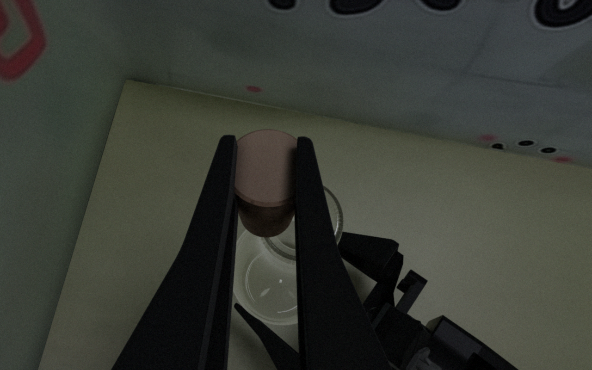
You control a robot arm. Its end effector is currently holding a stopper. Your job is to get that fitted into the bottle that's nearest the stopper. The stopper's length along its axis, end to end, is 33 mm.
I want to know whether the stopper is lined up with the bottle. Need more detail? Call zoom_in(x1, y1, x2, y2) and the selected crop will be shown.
zoom_in(190, 80, 410, 300)
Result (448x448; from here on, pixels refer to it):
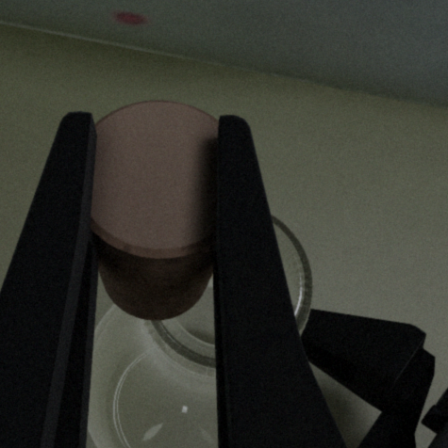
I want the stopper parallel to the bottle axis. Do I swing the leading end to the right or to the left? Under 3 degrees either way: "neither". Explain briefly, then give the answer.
Leading end at (155, 271)
30 mm back along its center line: (159, 185)
If it were straight, that would be at (153, 227)
The difference has a component of 5.5 px to the right
At about 7.77 px/mm, that's 5.5 / 7.77 = 0.7 mm
Its upper end leans asin(0.7 / 30) = 1° that way, so its leading end points to the left
=> neither
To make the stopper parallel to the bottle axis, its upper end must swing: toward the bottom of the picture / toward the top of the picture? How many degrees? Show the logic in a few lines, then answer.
Leading end at (155, 271)
30 mm back along its center line: (159, 185)
If it were straight, that would be at (153, 227)
The difference has a component of 43.8 px toward the top of the picture
At about 7.5 px/mm, that's 43.8 / 7.5 = 5.8 mm
Its upper end leans asin(5.8 / 30) = 11° that way, so its leading end points toward the bottom of the picture
=> down, 11 degrees
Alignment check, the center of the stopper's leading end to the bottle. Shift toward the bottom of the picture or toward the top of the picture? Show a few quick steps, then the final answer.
Leading end at (155, 271), bottle at (228, 282)
Gap along the axis ≈ 5.0 mm
Pushed straight in, it lands at (155, 277)
Its miss has a component of 4.3 px toward the top of the picture
Scale that way ≈ 6.12 px/mm
Offset = 4.3 / 6.12 = 0.7 mm
=> down
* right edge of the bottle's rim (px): (296, 282)
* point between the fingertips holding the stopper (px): (156, 130)
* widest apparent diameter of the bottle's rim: 137 px
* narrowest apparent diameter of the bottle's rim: 131 px
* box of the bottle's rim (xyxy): [160, 216, 296, 350]
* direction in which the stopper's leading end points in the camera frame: [-0.07, 0.43, 0.90]
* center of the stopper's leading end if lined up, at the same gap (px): (230, 276)
